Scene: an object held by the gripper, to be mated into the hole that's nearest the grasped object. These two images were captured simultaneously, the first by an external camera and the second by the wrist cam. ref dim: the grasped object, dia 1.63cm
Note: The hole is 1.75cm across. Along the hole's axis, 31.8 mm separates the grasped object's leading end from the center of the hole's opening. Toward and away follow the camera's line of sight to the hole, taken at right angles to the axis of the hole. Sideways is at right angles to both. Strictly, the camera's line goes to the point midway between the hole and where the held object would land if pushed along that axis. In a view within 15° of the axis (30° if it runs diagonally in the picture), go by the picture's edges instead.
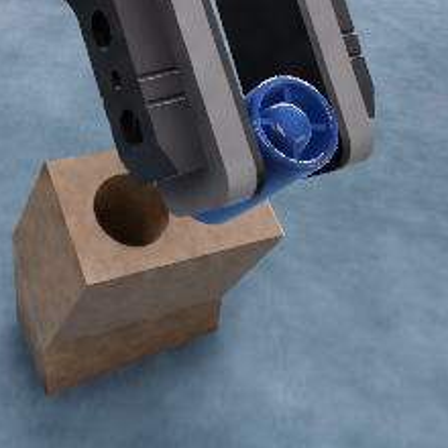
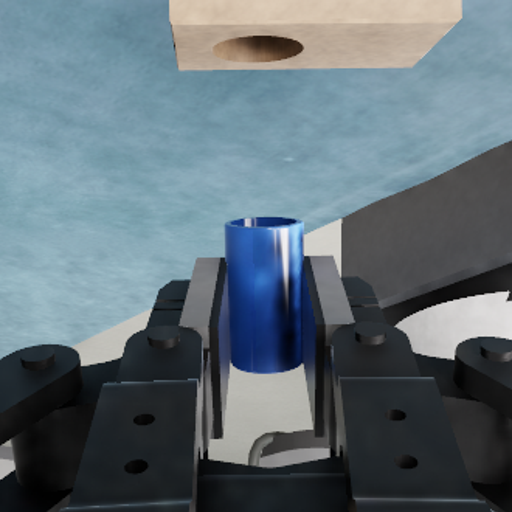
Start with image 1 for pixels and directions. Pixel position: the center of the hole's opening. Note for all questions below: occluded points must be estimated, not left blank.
[132, 209]
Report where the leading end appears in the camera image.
[207, 181]
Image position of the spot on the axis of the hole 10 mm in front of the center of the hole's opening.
[146, 187]
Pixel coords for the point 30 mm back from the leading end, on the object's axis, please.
[295, 122]
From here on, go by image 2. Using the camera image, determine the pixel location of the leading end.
[263, 221]
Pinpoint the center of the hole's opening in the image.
[257, 50]
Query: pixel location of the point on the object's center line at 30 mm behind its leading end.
[267, 361]
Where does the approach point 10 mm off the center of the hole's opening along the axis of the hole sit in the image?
[259, 103]
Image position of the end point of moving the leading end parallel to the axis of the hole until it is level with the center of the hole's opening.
[258, 65]
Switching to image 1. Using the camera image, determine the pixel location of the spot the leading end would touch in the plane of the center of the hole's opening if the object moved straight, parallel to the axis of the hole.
[153, 253]
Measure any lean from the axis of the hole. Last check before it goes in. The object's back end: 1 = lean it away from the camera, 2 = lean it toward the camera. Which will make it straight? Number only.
1
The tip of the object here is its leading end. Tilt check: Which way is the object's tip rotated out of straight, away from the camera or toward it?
The tip is rotated 7° away from the camera.
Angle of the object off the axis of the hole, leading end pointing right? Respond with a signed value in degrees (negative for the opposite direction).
-9
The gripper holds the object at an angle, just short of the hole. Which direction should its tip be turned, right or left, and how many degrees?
Right, 9 degrees
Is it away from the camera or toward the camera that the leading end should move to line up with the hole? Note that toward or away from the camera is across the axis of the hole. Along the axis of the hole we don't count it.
away
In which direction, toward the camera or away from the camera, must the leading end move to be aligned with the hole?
away
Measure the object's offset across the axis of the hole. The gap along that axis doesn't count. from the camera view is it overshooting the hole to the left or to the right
to the right
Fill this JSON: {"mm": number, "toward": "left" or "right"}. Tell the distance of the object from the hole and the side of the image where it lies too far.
{"mm": 9.1, "toward": "right"}
